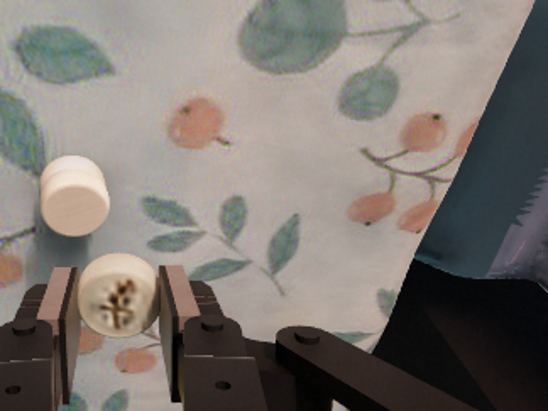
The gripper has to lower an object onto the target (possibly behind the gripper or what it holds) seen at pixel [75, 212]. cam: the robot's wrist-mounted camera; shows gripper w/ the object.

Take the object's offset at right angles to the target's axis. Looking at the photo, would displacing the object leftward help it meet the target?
Yes
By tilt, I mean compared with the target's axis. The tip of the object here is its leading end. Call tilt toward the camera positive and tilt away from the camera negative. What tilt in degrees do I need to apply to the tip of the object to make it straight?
+12°
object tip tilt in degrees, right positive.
5
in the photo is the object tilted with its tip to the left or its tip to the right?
right
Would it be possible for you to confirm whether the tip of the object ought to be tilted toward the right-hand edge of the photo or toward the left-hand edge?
It ought to be tilted toward the left-hand edge.
